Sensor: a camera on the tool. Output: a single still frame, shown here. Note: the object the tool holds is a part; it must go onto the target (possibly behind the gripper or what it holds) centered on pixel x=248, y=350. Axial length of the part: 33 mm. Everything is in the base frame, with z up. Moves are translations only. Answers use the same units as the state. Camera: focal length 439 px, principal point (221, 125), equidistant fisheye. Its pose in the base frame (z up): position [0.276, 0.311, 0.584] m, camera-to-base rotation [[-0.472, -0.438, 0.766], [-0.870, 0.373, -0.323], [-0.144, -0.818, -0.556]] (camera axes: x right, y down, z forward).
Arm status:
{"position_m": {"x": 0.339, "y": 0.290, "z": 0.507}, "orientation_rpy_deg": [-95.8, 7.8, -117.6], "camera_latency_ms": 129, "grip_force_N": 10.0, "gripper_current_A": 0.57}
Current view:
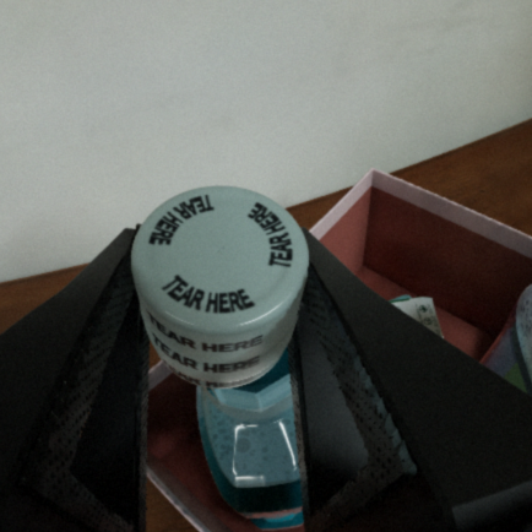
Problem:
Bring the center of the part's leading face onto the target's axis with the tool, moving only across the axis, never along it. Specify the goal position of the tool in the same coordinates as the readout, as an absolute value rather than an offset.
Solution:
{"x": 0.335, "y": 0.286, "z": 0.507}
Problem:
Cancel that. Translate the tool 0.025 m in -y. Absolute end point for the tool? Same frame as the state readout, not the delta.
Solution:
{"x": 0.339, "y": 0.265, "z": 0.507}
